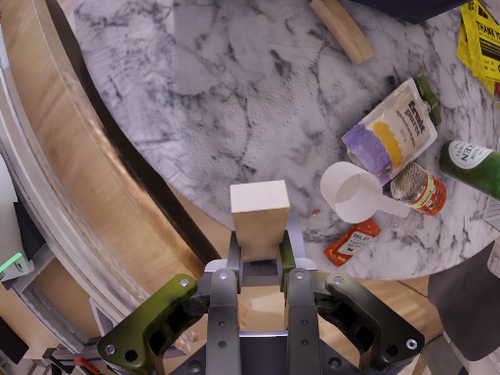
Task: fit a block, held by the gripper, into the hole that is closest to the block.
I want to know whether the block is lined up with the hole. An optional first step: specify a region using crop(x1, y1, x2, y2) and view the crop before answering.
crop(170, 110, 340, 280)
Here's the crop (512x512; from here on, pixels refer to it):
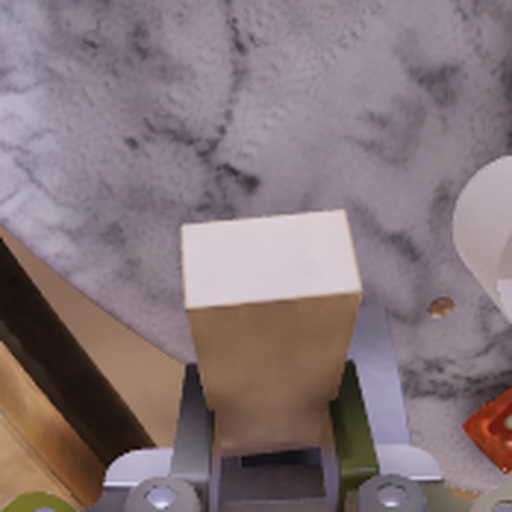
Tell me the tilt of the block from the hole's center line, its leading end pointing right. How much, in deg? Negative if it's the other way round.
-1
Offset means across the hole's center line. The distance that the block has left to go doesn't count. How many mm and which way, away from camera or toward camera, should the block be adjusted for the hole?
2 mm toward the camera.
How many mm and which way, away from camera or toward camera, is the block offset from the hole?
2 mm away from the camera.
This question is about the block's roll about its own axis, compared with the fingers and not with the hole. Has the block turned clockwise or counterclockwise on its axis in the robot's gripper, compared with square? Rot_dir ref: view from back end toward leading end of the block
counterclockwise
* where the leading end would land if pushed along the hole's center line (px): (269, 430)
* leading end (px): (269, 424)
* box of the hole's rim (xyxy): [237, 407, 347, 467]
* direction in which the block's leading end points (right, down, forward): [0.04, 0.57, 0.82]
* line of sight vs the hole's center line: 30°
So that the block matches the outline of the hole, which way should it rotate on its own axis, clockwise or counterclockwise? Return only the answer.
clockwise
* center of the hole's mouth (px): (291, 437)
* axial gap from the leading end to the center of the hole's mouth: 3 mm
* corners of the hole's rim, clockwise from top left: (237, 413), (341, 407), (347, 461), (238, 467)
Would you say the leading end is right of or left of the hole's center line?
left
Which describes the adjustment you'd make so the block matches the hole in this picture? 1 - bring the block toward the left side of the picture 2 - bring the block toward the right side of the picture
2
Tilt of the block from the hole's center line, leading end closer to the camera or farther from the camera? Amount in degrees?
12° farther
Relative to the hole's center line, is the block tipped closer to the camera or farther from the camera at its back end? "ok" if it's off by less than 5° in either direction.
closer
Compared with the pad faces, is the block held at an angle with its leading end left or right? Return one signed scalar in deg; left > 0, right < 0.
-1
